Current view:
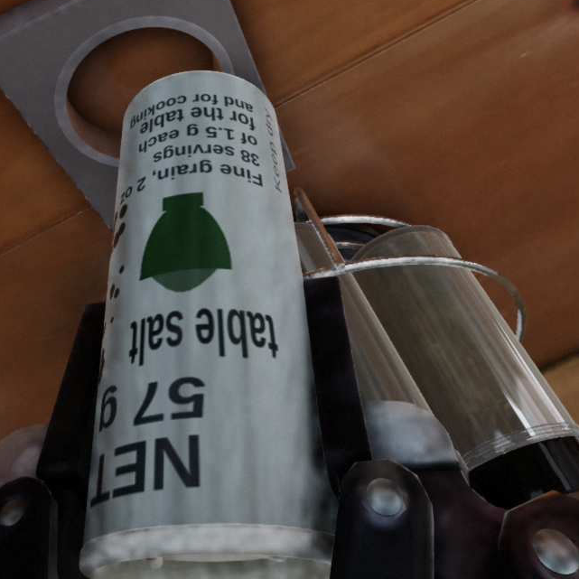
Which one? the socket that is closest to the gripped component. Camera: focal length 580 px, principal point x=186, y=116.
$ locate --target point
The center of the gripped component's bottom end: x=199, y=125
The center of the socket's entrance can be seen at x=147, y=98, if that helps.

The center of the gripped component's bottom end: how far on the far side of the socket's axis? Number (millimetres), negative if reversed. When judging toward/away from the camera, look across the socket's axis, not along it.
4.6

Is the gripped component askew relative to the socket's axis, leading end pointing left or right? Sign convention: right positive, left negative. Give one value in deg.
15

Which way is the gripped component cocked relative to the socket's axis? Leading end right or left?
Right

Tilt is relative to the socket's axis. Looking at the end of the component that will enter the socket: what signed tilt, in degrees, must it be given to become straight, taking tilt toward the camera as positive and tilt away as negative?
-5°

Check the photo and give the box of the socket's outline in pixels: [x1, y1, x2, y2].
[66, 27, 224, 160]

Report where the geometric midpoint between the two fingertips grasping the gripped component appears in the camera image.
x=217, y=318

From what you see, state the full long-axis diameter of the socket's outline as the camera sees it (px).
161 px

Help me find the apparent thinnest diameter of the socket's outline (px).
130 px

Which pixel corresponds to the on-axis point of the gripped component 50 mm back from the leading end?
x=204, y=298

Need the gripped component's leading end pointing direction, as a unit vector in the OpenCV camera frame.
[0.00, -0.71, 0.70]

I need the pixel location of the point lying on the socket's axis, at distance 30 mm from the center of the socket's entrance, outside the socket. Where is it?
x=169, y=167

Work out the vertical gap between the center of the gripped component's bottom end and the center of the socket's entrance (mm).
13.3 mm

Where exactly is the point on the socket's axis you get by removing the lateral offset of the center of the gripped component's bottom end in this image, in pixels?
x=156, y=126

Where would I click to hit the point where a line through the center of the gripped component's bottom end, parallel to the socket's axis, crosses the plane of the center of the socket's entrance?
x=188, y=98

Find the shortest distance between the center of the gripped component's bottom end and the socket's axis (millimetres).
12.0 mm
